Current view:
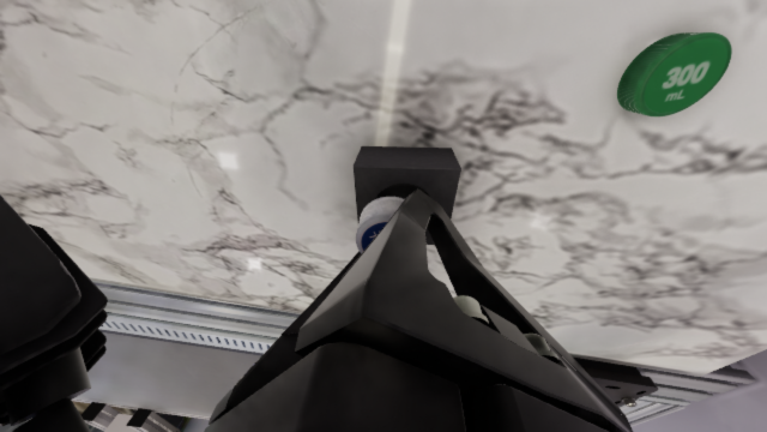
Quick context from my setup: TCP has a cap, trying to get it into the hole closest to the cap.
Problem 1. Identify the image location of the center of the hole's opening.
(403, 210)
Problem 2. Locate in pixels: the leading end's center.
(391, 223)
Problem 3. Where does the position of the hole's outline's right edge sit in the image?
(433, 211)
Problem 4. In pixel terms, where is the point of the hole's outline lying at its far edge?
(401, 234)
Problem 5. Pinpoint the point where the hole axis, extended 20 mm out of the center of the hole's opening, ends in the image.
(403, 235)
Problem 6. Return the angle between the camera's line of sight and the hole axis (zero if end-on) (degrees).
34°
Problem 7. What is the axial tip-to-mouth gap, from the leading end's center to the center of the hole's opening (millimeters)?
11.2 mm
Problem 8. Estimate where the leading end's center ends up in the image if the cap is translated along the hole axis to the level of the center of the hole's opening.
(392, 210)
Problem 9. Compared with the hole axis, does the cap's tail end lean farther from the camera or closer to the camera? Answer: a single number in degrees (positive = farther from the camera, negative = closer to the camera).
0
